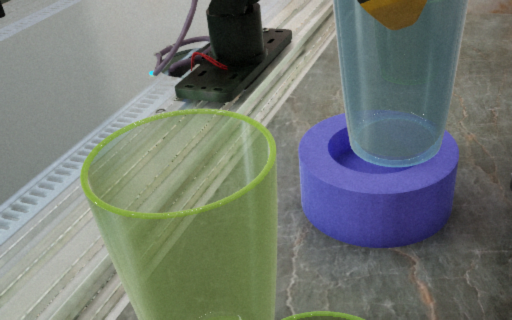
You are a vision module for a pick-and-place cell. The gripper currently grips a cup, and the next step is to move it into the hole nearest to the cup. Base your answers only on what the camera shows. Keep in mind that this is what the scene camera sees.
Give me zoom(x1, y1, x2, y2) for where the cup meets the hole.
zoom(270, 0, 490, 220)
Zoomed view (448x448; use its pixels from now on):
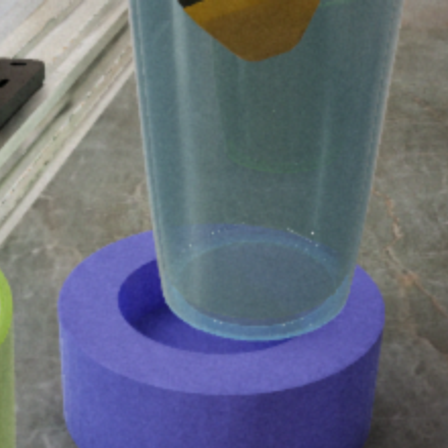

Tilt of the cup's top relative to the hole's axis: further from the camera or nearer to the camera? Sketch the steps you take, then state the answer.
If it were straight, the cup would be seen about 59° from end-on
It's seen about 55° from end-on
Its top leans 59 - 55 = 4° nearer to the camera, so its leading end points further from the camera
Answer: nearer

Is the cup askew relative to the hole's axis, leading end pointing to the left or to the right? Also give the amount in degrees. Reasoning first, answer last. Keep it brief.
Leading end at (253, 288)
50 mm back along its center line: (257, 162)
If it were straight, that would be at (261, 158)
The difference has a component of 3.3 px to the left
At about 3.14 px/mm, that's 3.3 / 3.14 = 1.1 mm
Its top leans asin(1.1 / 50) = 1° that way, so its leading end points to the right
Answer: 1 deg right

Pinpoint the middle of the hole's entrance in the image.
(216, 297)

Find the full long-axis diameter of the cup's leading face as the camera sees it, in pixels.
186

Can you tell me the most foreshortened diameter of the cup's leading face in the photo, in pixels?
103

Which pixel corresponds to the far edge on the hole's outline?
(220, 249)

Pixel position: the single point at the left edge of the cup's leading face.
(162, 286)

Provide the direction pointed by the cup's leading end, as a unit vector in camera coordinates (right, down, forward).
[0.12, 0.80, 0.58]

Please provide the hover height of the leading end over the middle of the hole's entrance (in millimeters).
3.7

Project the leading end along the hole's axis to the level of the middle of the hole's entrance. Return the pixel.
(253, 296)

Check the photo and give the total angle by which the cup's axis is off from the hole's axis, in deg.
3
